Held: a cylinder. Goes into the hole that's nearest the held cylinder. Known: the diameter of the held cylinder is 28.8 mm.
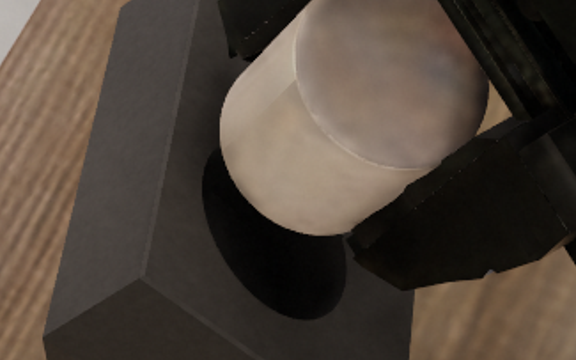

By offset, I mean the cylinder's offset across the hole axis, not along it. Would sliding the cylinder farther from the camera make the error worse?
Yes
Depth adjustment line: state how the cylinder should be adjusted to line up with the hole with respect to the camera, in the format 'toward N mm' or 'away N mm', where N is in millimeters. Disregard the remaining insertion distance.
toward 3 mm
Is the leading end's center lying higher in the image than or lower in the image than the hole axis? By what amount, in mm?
Higher, 8 mm
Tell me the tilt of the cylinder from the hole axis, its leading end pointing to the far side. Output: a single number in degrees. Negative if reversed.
27
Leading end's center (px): (310, 143)
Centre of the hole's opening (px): (275, 227)
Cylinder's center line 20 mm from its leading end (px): (362, 96)
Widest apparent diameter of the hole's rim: 200 px
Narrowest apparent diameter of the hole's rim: 117 px
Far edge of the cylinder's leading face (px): (379, 97)
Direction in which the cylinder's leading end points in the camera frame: [-0.28, 0.36, 0.89]
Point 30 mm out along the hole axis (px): (423, 139)
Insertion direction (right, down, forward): [-0.65, 0.46, 0.61]
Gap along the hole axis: 11 mm
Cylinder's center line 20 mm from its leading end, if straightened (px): (409, 81)
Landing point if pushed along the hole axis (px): (257, 176)
